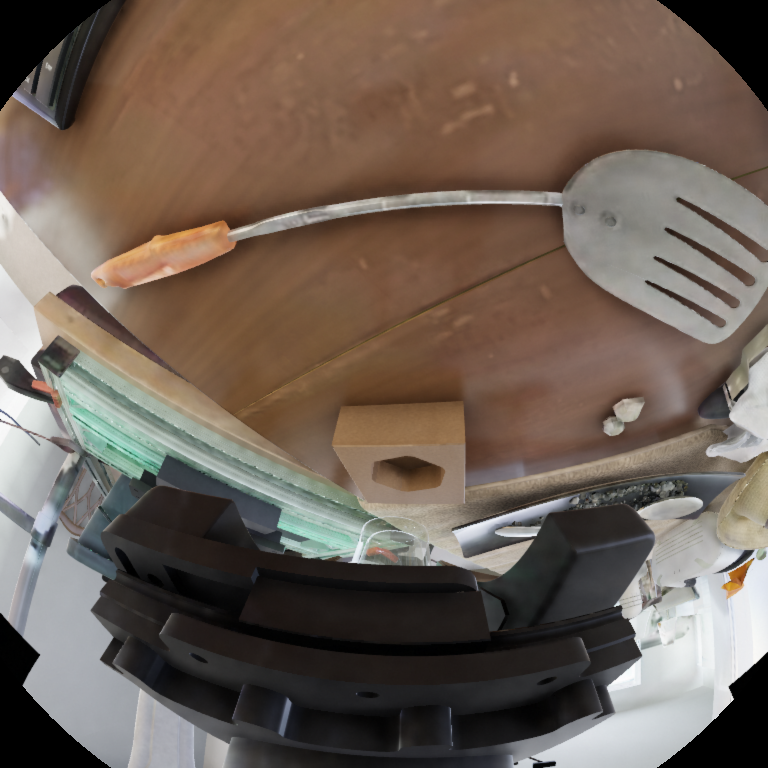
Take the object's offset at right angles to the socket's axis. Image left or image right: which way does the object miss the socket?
Image left
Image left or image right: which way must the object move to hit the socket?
Image right
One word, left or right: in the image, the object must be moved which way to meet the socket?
right
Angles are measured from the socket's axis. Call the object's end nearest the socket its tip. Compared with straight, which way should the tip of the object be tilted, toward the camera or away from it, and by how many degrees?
Toward the camera, 10°
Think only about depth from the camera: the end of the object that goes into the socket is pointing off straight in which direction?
Away from the camera
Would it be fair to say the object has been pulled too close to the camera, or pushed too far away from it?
pushed
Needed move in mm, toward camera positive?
4.4 mm
